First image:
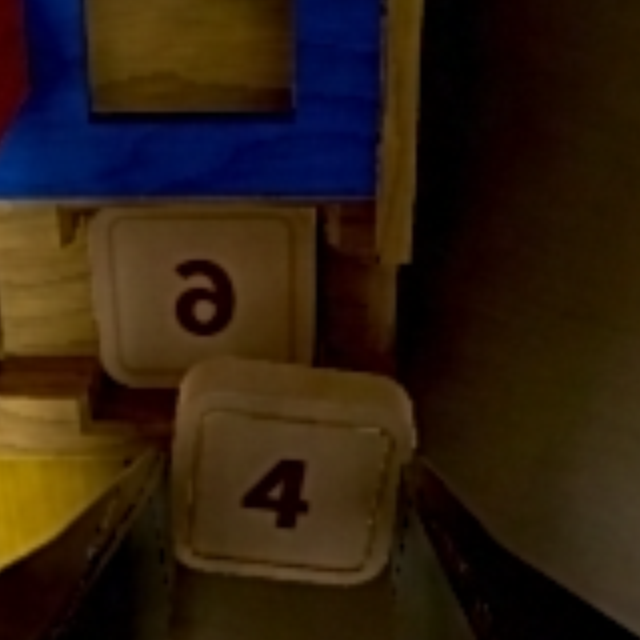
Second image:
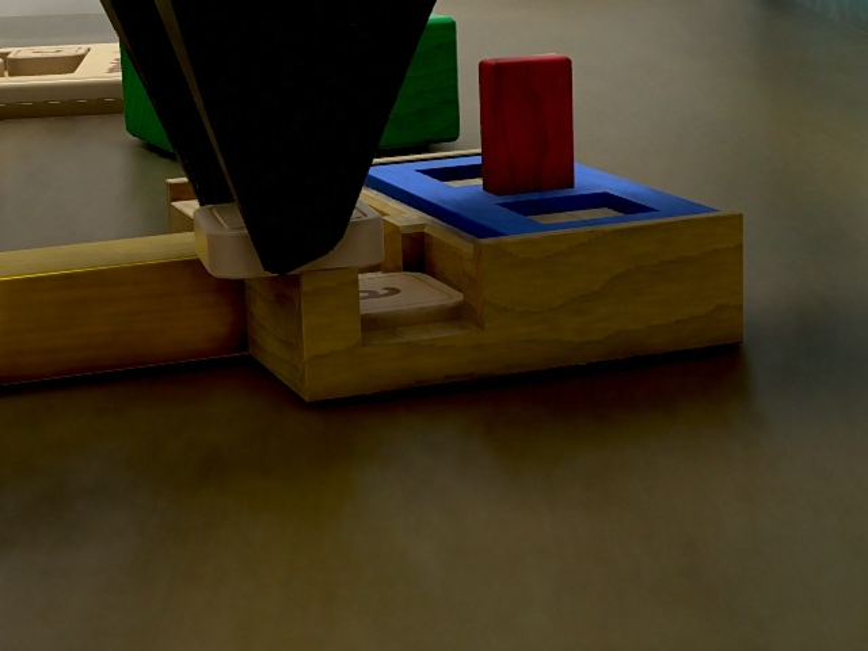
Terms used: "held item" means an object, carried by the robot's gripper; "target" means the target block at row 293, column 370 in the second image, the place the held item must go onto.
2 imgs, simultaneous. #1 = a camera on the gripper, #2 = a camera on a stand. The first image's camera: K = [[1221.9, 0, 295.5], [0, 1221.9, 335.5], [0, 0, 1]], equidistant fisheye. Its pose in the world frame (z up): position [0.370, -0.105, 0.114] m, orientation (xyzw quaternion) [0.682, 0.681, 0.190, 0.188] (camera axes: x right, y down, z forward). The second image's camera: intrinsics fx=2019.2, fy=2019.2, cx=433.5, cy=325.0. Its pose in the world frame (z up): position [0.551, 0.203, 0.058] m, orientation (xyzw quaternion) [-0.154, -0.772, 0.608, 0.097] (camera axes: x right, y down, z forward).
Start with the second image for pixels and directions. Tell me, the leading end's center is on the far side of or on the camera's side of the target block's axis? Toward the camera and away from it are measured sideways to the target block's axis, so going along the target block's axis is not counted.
camera's side
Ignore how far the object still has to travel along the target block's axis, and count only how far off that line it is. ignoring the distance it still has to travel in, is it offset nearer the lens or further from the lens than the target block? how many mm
nearer the lens, 15.1 mm
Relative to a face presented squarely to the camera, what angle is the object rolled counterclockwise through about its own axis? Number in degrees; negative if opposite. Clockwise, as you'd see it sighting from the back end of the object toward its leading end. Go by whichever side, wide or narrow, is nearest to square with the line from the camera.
8.5
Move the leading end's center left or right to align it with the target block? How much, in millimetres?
13.3 mm right
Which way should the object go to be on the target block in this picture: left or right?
right
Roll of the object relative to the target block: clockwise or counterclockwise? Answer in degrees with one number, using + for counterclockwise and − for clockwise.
-7.7
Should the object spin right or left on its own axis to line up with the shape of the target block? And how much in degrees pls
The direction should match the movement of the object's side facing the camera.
7.7° right
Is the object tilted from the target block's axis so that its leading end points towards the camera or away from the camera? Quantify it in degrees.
0.7° towards
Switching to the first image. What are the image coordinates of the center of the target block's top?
(202, 297)
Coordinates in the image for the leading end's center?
(287, 457)
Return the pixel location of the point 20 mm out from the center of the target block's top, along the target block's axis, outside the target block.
(191, 385)
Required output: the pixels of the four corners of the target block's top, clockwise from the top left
(81, 194), (317, 192), (315, 391), (100, 391)
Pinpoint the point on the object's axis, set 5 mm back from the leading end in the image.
(286, 482)
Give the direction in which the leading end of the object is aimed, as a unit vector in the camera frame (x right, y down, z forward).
[0.01, -0.52, 0.86]
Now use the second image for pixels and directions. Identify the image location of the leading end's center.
(288, 257)
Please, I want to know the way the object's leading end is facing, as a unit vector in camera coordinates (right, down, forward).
[0.04, 0.97, 0.23]
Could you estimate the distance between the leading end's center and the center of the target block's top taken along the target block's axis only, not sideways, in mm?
10.1
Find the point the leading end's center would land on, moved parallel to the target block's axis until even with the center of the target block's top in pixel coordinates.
(292, 318)
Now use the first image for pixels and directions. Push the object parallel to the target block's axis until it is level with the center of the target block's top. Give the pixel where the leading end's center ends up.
(287, 411)
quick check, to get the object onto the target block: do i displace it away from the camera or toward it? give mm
toward the camera, 16.4 mm
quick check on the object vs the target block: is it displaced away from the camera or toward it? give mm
away from the camera, 16.4 mm
